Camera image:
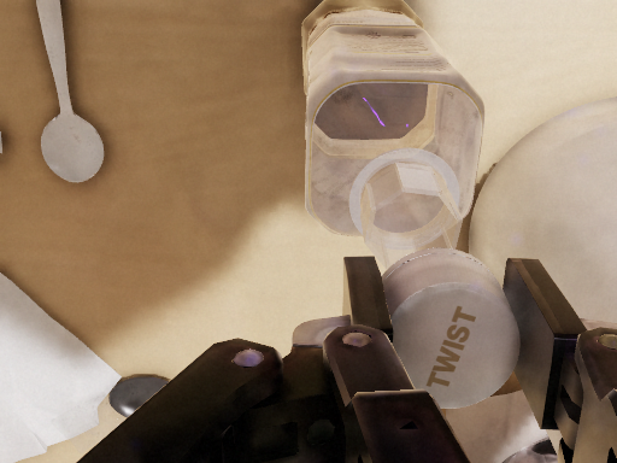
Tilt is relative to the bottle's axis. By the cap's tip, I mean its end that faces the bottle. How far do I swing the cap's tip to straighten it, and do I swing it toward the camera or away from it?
10°, toward the camera
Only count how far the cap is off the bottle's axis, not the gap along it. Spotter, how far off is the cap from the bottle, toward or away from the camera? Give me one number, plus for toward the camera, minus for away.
-8.3 mm
